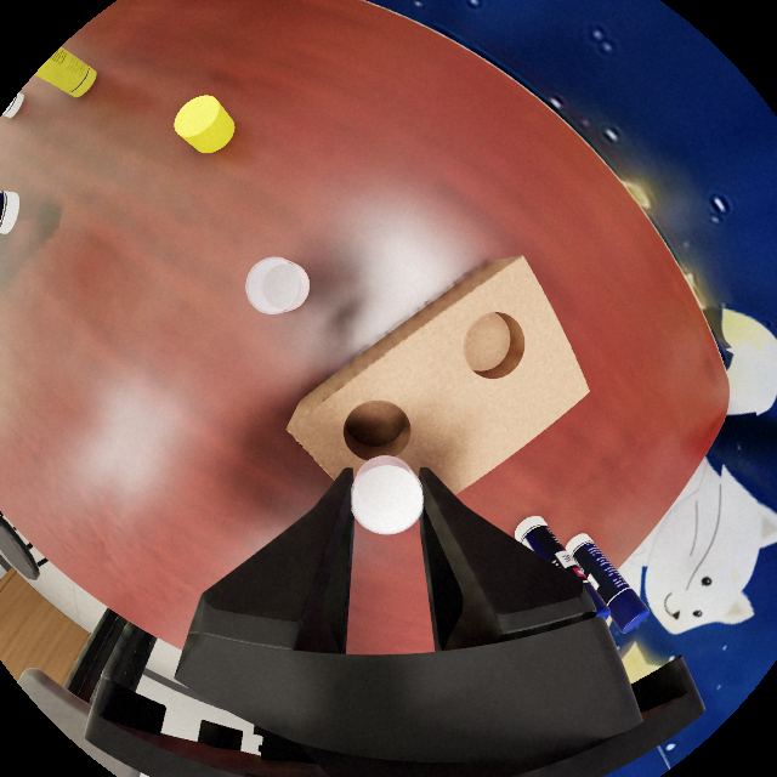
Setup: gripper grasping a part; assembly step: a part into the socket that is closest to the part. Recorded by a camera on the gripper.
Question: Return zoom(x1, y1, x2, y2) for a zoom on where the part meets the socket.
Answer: zoom(260, 350, 470, 560)
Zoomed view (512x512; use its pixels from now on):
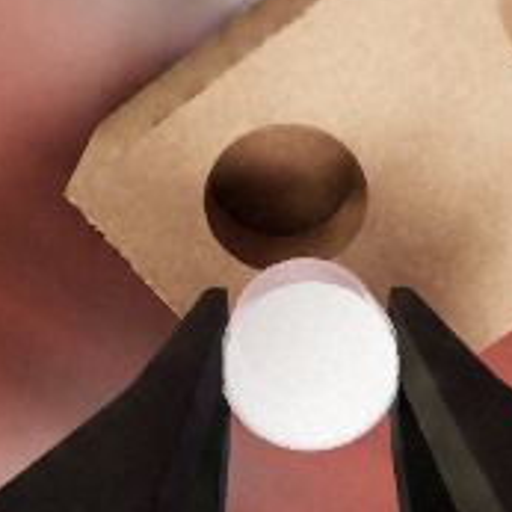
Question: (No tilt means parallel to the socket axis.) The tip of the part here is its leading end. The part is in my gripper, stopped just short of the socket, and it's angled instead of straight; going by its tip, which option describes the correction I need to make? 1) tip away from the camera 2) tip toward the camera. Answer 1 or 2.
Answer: 2
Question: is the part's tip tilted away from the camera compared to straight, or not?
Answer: yes
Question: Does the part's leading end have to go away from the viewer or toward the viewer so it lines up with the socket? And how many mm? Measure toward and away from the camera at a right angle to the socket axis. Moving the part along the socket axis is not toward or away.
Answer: Toward, 18.0 mm
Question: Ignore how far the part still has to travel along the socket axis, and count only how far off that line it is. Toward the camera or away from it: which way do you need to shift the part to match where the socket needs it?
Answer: Toward
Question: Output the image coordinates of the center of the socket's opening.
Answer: (286, 201)
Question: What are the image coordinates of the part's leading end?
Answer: (306, 332)
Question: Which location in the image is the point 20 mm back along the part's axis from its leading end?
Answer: (309, 359)
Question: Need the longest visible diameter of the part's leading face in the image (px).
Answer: 150 px
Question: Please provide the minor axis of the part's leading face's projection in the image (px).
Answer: 144 px
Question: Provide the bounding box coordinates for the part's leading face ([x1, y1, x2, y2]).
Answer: [230, 258, 381, 403]
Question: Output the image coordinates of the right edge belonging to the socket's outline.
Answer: (367, 189)
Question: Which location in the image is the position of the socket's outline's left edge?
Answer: (204, 212)
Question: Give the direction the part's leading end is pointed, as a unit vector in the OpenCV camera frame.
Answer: [-0.04, 0.10, 0.99]
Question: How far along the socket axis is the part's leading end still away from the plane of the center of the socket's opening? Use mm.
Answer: 14.1 mm
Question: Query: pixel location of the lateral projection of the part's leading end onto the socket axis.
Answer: (291, 238)
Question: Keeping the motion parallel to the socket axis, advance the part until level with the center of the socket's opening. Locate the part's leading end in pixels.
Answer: (299, 289)
